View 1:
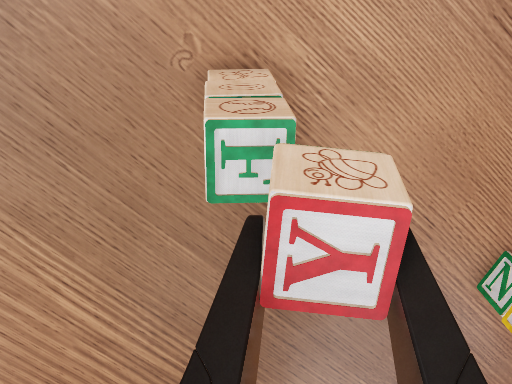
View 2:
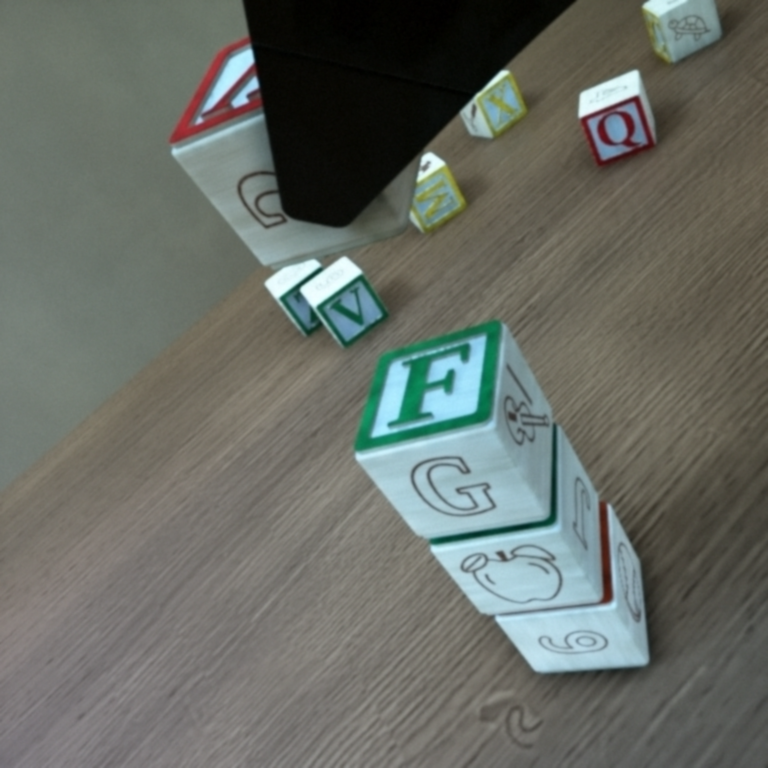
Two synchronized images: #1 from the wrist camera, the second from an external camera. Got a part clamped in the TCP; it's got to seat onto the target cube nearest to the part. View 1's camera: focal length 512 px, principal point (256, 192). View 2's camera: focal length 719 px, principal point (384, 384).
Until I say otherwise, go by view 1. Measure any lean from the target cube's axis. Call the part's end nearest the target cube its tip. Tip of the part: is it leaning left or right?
Right.
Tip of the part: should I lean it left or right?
Left.
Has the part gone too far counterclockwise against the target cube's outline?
No
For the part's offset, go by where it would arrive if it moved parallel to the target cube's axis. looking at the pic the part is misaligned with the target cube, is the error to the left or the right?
to the right
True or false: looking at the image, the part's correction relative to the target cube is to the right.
False
